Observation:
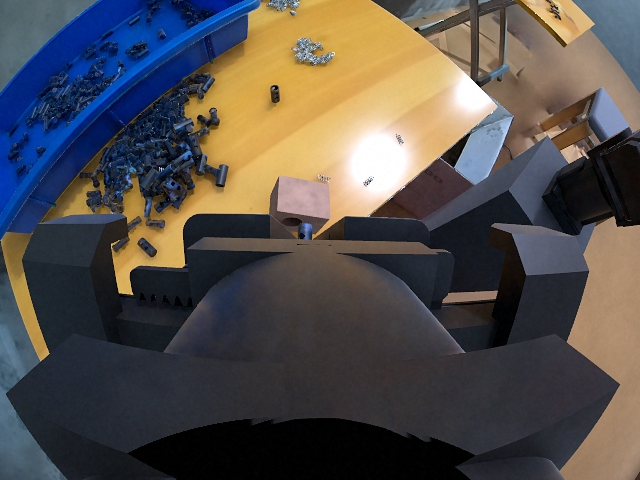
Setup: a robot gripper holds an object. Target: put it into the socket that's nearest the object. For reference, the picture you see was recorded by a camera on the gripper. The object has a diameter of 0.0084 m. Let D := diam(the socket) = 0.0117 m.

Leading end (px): [305, 225]
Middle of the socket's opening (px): [291, 222]
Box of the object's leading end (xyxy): [297, 223, 312, 227]
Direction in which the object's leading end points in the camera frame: [0.00, -0.96, 0.27]
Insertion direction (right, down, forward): [-0.02, -0.92, 0.38]
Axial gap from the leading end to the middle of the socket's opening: 2.3 mm
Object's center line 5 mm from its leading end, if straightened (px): [305, 233]
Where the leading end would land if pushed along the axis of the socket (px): [305, 221]

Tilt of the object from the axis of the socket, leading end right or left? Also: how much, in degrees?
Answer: 1° right

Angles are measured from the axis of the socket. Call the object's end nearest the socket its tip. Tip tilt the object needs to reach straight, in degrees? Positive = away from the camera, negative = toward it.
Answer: +7°

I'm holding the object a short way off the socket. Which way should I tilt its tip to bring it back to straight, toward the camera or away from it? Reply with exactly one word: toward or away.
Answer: away
